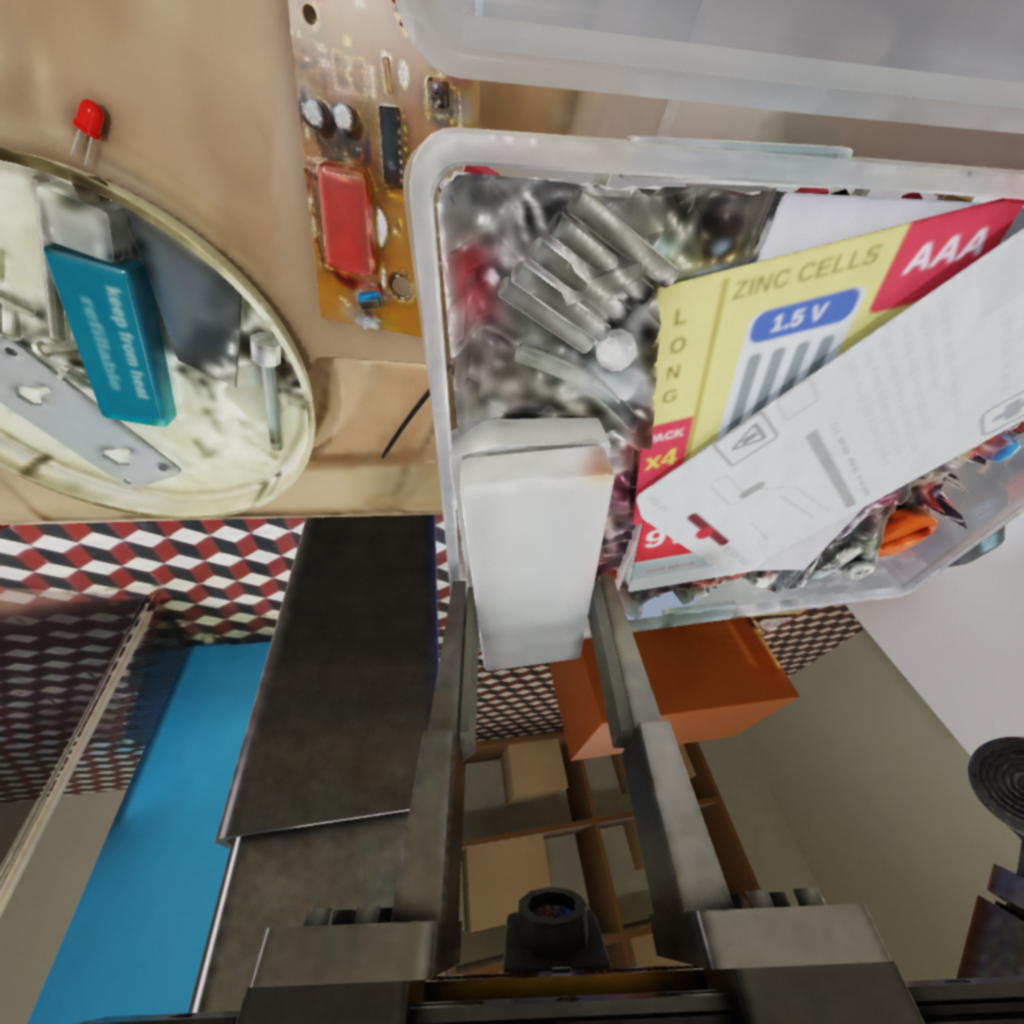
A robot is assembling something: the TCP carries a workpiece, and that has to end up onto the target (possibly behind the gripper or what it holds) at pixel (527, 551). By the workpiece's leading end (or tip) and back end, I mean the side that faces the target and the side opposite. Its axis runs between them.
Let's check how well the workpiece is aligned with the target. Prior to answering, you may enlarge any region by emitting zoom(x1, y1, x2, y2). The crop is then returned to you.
zoom(330, 260, 750, 680)
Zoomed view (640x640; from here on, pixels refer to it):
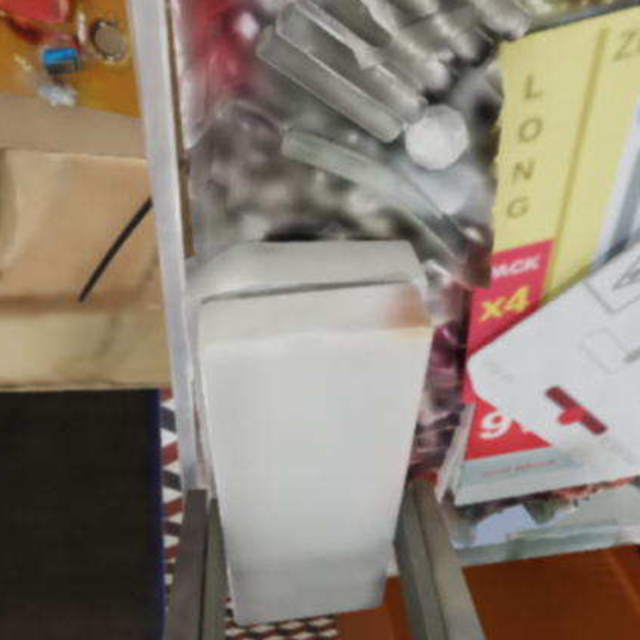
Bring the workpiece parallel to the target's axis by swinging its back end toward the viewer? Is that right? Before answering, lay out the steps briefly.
If it were straight, the workpiece would be seen about 55° from end-on
It's seen about 51° from end-on
Its back end leans 55 - 51 = 4° toward the viewer, so its leading end points away from the viewer
So: no
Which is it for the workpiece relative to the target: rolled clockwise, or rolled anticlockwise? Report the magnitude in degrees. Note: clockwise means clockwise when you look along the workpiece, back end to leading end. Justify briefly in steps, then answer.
Across its leading end, its midline runs from (219, 477) to (392, 457)
Matched to the target, that would run from (219, 476) to (392, 458)
So it's rolled about 1° anticlockwise
So: anticlockwise, 1°
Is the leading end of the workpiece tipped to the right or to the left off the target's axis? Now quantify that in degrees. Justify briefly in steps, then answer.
Leading end at (306, 467)
10 mm back along its center line: (315, 507)
If it were straight, that would be at (316, 509)
The difference has a component of 0.5 px to the left
At about 5.24 px/mm, that's 0.5 / 5.24 = 0.1 mm
Its back end leans asin(0.1 / 10) = 1° that way, so its leading end points to the right
So: right, 1°
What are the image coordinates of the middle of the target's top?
(301, 443)
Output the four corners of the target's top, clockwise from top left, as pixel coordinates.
(177, 292), (435, 268), (374, 534), (215, 556)
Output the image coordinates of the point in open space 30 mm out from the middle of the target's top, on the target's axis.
(331, 576)
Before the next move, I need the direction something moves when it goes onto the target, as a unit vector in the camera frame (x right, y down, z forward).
[-0.15, -0.71, 0.68]
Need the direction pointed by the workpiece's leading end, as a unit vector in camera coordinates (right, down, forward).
[-0.13, -0.66, 0.74]
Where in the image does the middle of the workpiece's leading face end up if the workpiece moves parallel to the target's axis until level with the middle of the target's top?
(301, 443)
